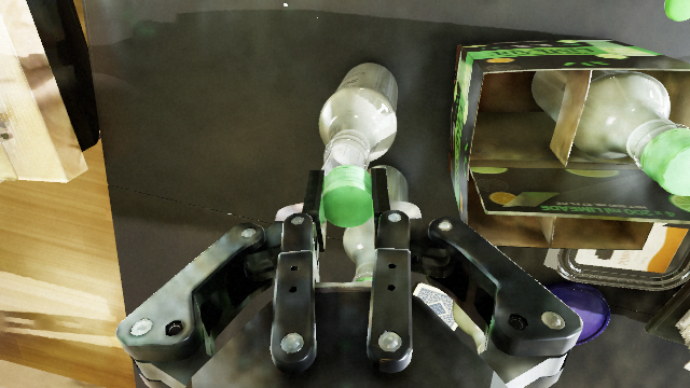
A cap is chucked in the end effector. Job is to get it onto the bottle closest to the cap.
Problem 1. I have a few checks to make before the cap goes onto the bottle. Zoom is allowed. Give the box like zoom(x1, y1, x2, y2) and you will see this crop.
zoom(290, 120, 400, 230)
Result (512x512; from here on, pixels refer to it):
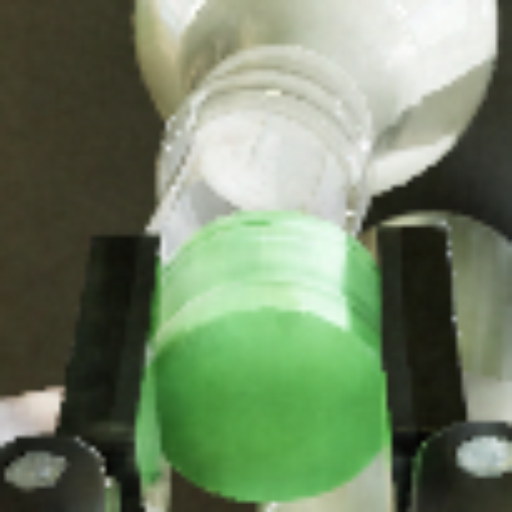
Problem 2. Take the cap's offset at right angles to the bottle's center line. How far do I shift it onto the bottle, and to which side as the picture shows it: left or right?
5.0 mm to the left
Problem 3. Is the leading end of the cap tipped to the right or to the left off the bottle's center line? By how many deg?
Left, 9°
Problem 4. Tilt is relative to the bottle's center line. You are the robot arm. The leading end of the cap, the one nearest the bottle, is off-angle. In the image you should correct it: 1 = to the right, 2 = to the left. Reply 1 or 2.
1
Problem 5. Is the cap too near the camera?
No
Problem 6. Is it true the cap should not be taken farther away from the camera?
Yes
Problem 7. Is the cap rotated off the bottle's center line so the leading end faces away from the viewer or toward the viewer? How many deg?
Toward, 6°
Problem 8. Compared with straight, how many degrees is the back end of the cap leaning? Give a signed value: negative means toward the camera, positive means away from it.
+6°
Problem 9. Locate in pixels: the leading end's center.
(270, 308)
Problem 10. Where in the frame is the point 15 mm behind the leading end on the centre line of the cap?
(269, 396)
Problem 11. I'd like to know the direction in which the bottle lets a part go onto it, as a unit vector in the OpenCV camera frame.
[0.14, -0.48, 0.86]
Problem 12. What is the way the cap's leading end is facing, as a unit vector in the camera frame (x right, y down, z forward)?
[0.01, -0.60, 0.80]
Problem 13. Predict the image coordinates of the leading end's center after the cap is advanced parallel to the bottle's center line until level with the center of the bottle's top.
(275, 292)
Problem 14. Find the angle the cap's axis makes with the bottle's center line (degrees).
11°
